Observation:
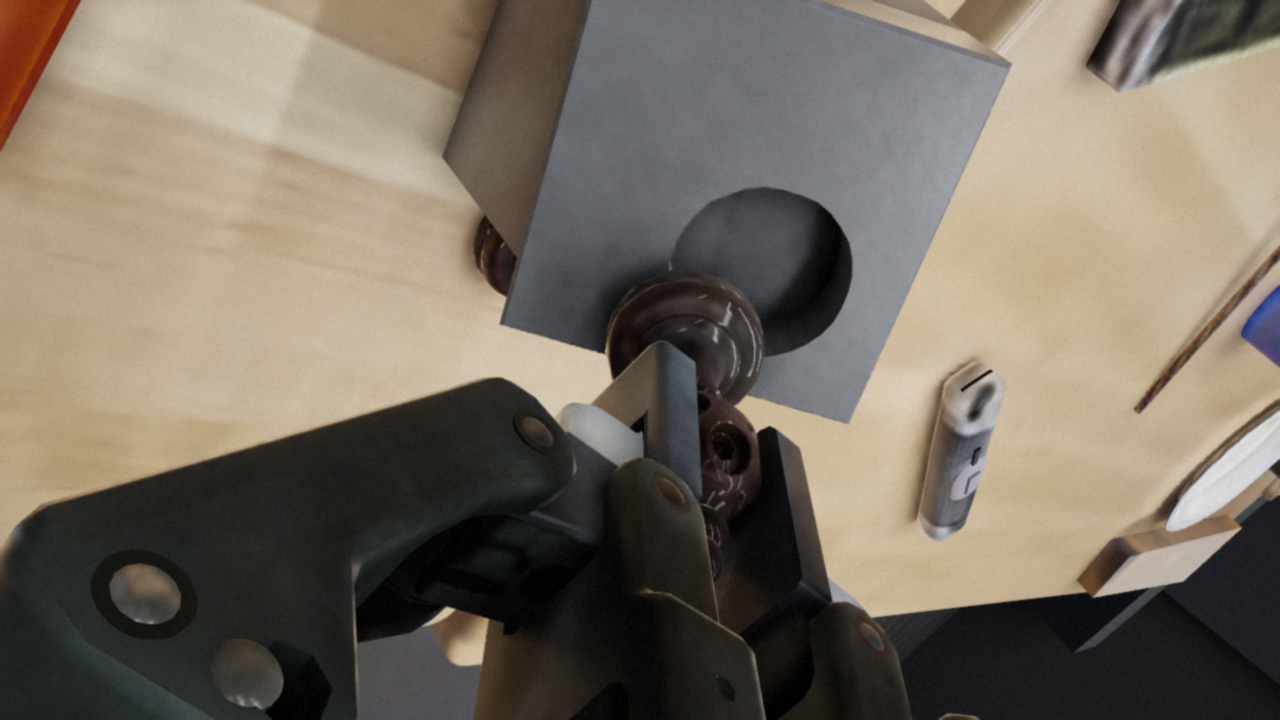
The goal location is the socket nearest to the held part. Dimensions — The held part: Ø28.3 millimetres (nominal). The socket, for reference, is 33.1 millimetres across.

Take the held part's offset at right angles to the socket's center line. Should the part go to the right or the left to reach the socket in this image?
The right
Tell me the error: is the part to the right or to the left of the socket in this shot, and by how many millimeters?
To the left, 14.8 millimeters
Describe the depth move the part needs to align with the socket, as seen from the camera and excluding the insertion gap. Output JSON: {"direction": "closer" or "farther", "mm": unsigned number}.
{"direction": "closer", "mm": 9.6}
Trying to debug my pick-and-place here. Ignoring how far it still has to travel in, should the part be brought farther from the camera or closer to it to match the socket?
Closer
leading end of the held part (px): [684, 338]
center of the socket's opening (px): [759, 275]
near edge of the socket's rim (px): [752, 186]
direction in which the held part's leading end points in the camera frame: [0.03, -0.46, 0.89]
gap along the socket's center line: 3.0 mm
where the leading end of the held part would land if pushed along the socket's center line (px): [684, 331]
